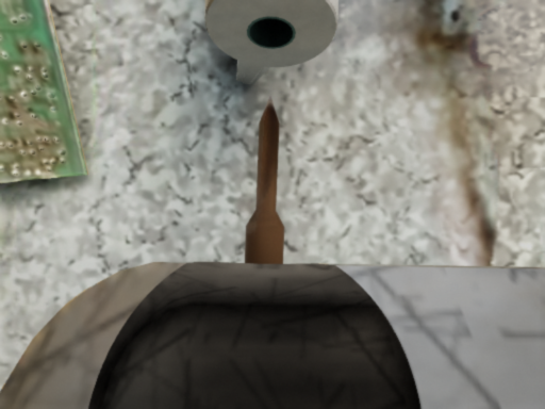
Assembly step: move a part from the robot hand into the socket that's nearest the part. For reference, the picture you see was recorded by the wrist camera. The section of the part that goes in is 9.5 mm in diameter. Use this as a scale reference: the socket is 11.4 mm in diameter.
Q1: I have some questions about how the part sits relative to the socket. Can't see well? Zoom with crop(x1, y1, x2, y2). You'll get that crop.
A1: crop(170, 0, 500, 330)
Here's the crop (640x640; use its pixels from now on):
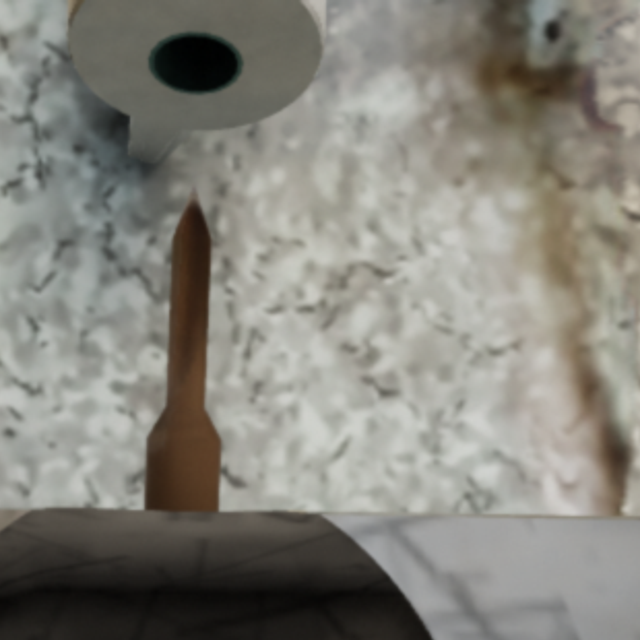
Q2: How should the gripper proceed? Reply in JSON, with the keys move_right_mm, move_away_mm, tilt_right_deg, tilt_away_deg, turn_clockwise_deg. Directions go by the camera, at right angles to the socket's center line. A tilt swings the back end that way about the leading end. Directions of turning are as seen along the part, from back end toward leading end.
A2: {"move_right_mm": -0.2, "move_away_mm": 6.0, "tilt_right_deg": 1, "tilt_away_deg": -2, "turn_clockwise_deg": 0}
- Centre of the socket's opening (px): x=195, y=66
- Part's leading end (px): x=194, y=183
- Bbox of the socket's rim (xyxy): [154, 36, 237, 91]
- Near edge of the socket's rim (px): x=196, y=35
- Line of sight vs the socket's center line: 57°
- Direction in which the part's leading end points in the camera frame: [0.04, -1.00, -0.03]
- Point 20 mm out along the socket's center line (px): x=191, y=212
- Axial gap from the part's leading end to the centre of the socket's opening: 19 mm
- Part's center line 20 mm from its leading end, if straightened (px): x=189, y=343
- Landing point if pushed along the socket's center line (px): x=198, y=34
